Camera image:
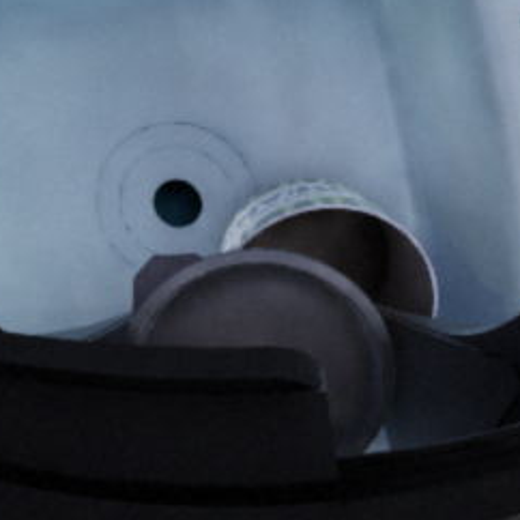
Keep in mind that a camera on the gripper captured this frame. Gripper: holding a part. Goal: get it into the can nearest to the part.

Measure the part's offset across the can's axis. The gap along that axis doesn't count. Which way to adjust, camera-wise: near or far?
Near.
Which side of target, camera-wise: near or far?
Far.
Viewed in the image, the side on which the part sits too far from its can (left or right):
Left
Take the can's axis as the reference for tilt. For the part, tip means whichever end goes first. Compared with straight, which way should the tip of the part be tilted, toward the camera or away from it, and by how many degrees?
Toward the camera, 13°
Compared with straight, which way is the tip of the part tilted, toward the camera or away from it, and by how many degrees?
Away from the camera, 13°
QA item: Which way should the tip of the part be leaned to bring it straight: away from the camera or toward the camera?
The tip should be leaned 13° toward the camera.
